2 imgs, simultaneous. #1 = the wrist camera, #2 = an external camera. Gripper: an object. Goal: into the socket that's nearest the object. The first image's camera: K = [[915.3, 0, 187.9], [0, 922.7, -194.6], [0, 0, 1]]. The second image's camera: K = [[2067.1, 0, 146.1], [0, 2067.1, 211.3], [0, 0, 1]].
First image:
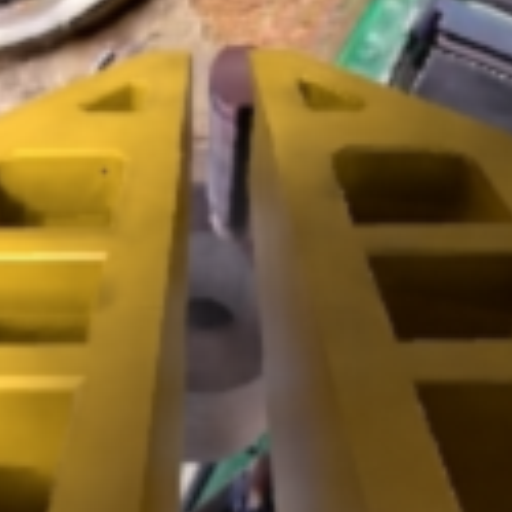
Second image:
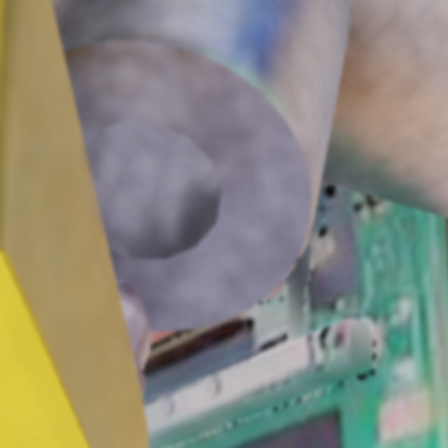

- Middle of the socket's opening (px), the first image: (204, 279)
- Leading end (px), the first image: (234, 237)
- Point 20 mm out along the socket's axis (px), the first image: (208, 207)
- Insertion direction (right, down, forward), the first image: [-0.01, 0.74, 0.67]
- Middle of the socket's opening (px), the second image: (142, 192)
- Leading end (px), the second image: (124, 291)
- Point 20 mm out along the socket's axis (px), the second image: (90, 350)
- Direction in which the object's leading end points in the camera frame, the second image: [0.16, -0.51, 0.84]
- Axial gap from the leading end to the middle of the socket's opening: 7 mm
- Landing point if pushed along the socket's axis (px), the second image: (140, 240)
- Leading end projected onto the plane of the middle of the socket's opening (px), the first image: (232, 260)
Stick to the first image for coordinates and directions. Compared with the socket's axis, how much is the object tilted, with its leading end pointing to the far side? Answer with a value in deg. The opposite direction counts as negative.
0
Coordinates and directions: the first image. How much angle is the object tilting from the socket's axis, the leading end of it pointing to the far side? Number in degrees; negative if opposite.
0
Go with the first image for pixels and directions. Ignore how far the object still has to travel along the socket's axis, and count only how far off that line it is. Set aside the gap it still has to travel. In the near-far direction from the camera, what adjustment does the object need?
Move it nearer the camera.
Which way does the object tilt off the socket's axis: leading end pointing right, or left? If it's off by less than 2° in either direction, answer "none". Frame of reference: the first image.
none
